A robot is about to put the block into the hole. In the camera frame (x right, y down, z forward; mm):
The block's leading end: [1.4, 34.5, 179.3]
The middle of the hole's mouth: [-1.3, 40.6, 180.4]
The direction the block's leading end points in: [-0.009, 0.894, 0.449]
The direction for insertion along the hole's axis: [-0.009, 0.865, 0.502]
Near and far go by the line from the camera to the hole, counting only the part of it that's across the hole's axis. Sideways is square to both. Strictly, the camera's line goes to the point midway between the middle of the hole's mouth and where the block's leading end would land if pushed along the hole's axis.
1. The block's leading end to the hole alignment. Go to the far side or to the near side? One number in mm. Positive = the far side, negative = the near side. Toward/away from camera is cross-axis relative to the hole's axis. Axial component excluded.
-2
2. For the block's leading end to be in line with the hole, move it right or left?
Left
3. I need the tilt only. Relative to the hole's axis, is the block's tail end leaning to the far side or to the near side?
Far side
